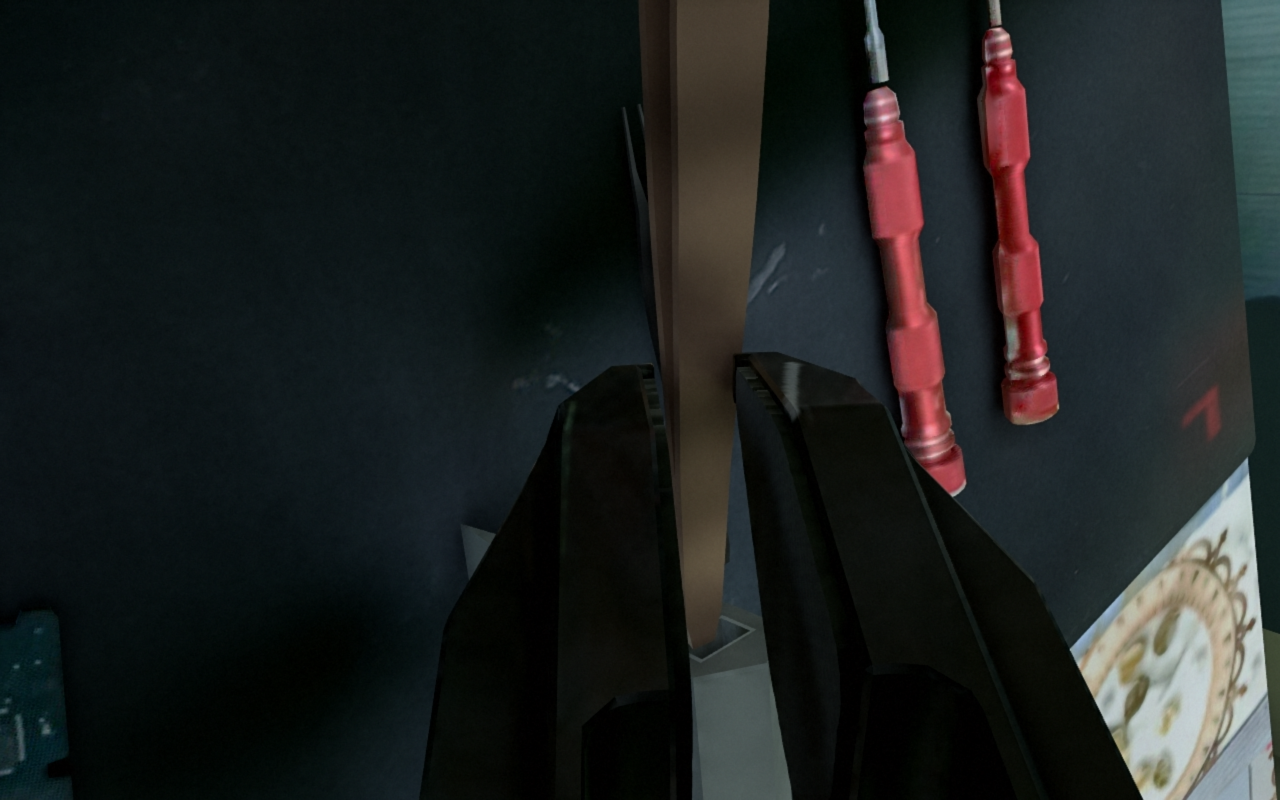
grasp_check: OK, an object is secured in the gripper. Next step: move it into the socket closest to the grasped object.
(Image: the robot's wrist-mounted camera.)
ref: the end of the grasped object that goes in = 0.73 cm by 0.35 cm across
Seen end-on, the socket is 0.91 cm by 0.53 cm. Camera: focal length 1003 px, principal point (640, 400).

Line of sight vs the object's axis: 43°
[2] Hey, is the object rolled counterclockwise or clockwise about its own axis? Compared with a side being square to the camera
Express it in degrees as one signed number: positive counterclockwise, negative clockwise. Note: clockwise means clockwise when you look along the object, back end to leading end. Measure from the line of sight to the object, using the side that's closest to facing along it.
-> 31
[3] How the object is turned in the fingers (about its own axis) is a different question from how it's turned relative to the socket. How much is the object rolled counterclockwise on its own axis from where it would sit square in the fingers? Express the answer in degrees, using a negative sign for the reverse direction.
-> 27
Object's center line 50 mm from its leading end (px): (700, 296)
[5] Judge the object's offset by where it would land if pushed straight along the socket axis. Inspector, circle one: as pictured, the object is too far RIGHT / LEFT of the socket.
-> Left
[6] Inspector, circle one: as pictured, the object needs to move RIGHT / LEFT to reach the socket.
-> Right
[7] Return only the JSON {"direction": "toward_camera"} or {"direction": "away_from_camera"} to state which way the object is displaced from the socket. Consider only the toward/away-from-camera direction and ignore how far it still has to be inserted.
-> {"direction": "toward_camera"}
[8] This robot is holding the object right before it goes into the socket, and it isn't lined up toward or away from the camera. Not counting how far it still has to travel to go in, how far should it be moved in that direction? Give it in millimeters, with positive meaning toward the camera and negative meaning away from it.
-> -2.2 mm
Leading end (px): (699, 638)
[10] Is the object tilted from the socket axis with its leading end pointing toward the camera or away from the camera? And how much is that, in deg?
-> Away, 17°
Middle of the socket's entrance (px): (712, 638)
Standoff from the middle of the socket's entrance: 1.3 mm
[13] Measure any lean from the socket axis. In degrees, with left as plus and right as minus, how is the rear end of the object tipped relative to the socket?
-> -4°
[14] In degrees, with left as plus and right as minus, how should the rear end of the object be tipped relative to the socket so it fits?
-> +4°
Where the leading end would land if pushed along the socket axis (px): (699, 647)
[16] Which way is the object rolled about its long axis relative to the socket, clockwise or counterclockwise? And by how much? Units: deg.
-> Clockwise, 15°
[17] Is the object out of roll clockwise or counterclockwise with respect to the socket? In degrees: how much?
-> Clockwise, 15°
